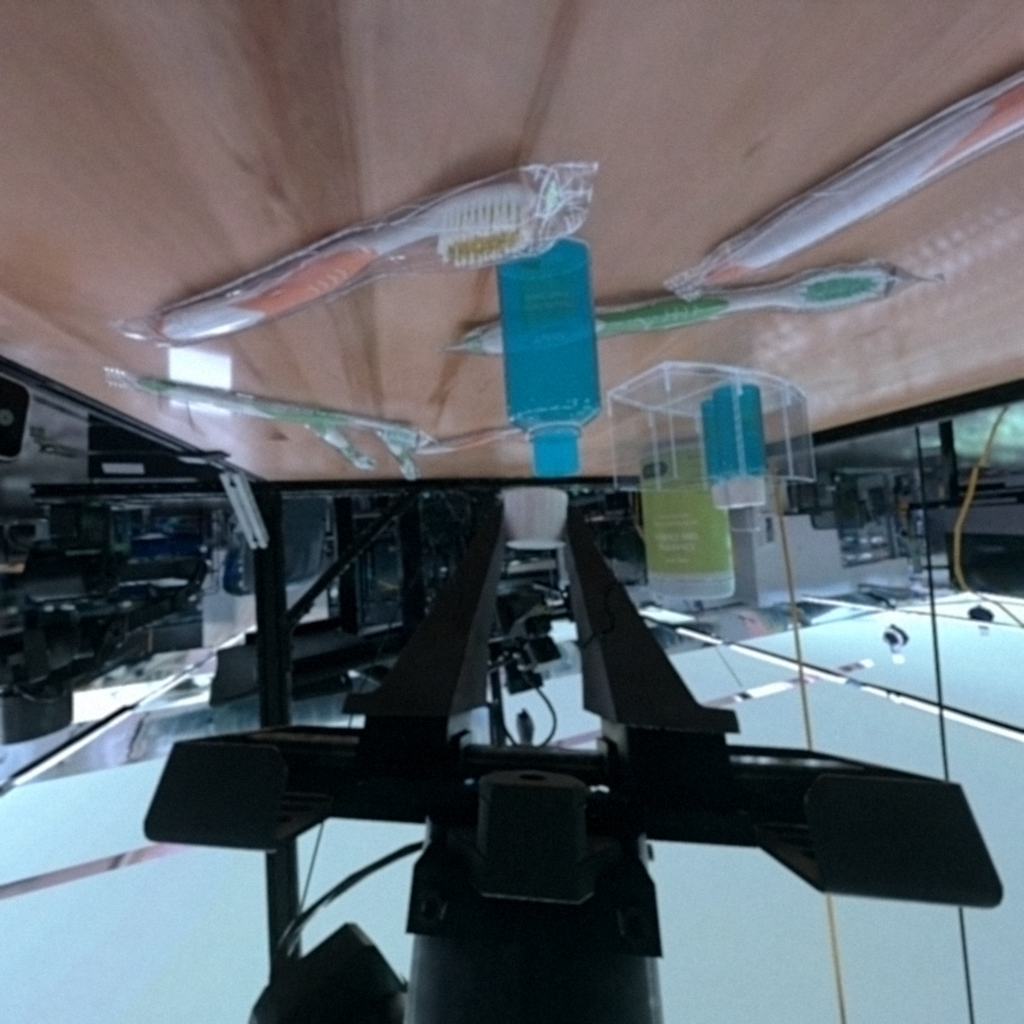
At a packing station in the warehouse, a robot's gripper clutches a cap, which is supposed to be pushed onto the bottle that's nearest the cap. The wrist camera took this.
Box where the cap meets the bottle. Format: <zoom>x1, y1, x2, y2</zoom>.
<zoom>450, 450, 620, 620</zoom>
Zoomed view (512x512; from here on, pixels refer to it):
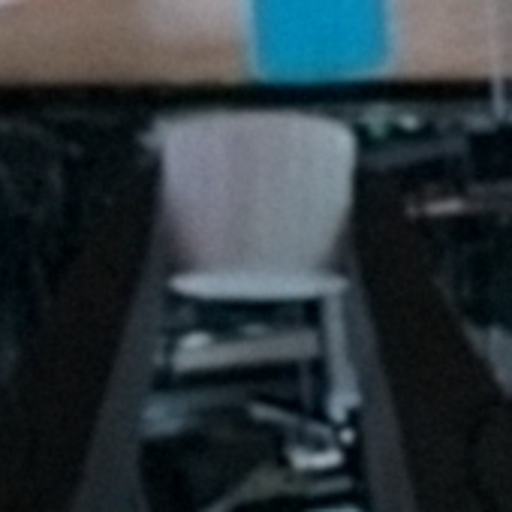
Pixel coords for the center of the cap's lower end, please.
[257, 139]
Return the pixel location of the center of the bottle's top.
[323, 69]
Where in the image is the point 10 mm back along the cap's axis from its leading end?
[258, 218]
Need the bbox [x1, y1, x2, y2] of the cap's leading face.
[165, 113, 351, 161]
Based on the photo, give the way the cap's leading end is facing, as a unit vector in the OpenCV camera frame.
[0.01, -0.98, 0.22]
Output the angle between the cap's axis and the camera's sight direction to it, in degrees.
75
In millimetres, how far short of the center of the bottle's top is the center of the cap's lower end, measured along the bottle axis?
9 mm
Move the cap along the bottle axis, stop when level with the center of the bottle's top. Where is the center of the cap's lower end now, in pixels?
[253, 71]
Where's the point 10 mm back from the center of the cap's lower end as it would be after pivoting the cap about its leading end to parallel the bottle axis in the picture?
[263, 219]
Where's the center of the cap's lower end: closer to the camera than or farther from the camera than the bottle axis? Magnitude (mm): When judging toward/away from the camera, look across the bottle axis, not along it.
Can't tell exactly from this view: probably between 12 mm closer and 1 mm closer. I'd look again from closer, or from another side.
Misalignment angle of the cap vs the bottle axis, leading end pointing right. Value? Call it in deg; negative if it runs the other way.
3
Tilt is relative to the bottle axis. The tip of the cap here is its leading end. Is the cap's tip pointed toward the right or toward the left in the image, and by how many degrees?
Toward the right, 3°
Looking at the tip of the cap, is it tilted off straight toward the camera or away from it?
Away
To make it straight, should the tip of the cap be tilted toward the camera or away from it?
The tip should be tilted 10° toward the camera.
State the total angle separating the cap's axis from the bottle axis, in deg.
10
